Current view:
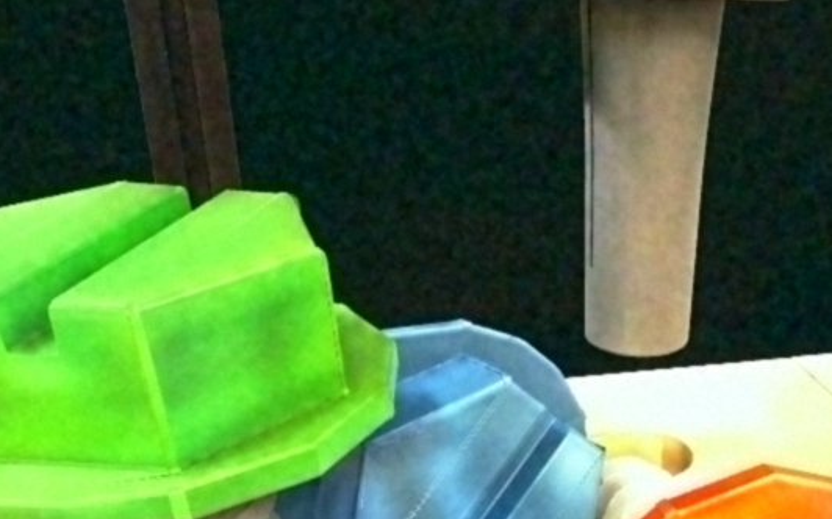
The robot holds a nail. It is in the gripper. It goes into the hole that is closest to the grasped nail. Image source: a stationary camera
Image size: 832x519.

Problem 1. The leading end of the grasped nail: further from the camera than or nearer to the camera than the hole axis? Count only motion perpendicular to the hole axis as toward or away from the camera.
nearer
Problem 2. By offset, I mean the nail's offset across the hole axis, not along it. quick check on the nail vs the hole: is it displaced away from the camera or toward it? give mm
toward the camera, 1.9 mm
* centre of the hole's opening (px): [640, 454]
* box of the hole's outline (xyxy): [588, 430, 692, 481]
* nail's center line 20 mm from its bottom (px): [643, 194]
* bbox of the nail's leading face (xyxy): [584, 319, 688, 357]
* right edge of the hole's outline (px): [693, 456]
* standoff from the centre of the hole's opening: 19.4 mm
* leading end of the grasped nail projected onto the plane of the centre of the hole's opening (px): [631, 460]
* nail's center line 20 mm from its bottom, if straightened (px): [643, 194]
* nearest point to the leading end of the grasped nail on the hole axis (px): [646, 333]
